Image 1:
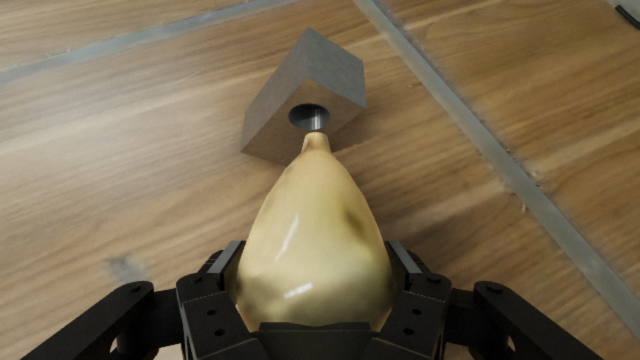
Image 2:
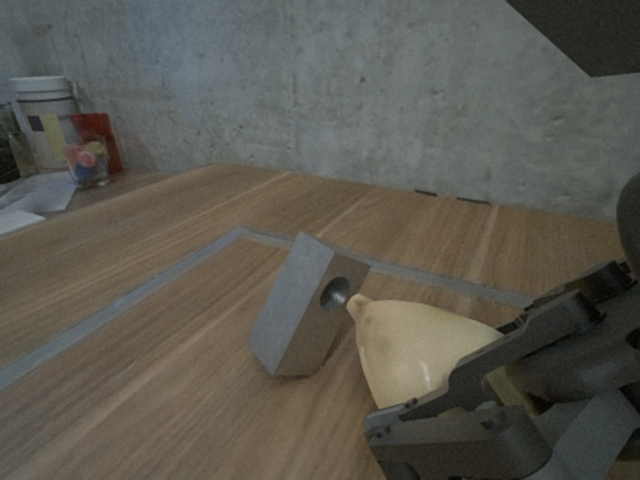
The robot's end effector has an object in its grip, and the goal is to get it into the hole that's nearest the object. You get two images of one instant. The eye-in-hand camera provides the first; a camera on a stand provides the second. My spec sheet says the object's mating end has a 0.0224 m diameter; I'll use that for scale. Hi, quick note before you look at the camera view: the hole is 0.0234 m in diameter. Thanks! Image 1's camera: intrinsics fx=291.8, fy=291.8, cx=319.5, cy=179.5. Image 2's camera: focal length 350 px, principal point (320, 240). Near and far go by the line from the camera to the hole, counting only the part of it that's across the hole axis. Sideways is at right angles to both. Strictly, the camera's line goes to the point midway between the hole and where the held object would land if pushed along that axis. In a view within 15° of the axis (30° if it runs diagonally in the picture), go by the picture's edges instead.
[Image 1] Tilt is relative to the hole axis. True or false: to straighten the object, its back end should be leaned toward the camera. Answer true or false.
true
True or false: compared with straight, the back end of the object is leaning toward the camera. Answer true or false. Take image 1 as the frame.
false
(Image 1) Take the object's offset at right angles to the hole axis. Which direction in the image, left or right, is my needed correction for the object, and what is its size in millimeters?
Left, 4 mm
